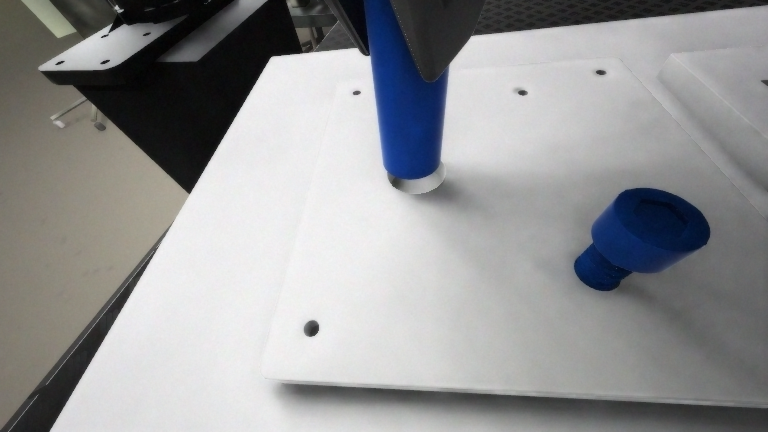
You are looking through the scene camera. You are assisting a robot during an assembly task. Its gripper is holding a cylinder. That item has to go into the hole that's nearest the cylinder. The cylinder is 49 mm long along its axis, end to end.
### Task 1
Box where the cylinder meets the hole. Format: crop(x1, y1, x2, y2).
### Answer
crop(290, 0, 550, 260)
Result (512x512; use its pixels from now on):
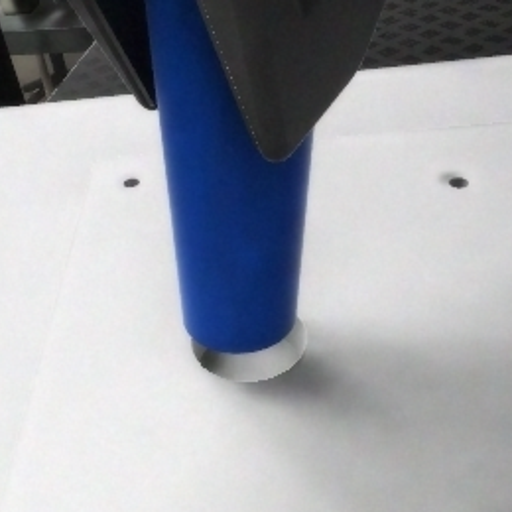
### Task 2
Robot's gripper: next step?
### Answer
Tilt the cylinder's tail end 3° towards the camera, pivoting on its leading end. Shift the cylinder 1.3 mm right and 1.5 mm away from the camera. Then push it straight in.
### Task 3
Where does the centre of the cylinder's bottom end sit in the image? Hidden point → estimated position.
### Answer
[238, 316]
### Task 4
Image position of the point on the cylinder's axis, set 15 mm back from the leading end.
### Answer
[237, 219]
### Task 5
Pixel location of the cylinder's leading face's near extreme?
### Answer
[240, 356]
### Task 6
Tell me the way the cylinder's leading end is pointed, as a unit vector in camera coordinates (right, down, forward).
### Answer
[0.09, 0.61, 0.78]
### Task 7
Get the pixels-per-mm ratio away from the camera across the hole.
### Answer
4.8
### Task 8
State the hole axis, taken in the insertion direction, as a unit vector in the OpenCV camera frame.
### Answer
[0.12, 0.58, 0.81]
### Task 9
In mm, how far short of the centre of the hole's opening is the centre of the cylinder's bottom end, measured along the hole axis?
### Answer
5.8 mm
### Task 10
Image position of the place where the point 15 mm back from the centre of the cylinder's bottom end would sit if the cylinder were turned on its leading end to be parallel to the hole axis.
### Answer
[234, 222]
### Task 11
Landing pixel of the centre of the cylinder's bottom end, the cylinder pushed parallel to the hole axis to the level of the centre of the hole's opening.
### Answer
[240, 345]
